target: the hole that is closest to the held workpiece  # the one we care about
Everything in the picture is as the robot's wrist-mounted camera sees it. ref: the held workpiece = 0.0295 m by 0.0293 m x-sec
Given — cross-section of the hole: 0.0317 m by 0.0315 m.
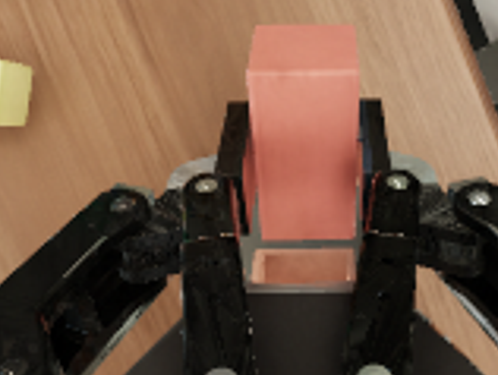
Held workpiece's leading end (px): x=308, y=210
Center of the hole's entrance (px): x=302, y=286
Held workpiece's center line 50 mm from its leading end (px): x=304, y=77
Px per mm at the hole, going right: 2.9
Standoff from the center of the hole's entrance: 25.4 mm
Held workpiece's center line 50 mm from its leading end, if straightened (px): x=304, y=78
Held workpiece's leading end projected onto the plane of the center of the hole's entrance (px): x=310, y=263
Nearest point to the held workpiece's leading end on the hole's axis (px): x=300, y=232
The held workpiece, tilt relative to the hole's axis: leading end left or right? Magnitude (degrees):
0 degrees
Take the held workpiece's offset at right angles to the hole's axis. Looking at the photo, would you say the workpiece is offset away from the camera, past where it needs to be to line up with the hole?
Yes
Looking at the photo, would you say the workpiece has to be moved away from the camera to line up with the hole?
No
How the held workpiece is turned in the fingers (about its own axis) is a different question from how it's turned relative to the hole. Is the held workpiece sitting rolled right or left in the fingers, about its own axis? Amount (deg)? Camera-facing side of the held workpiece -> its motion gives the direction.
0 degrees
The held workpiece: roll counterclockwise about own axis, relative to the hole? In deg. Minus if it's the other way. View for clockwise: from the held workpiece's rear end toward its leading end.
1
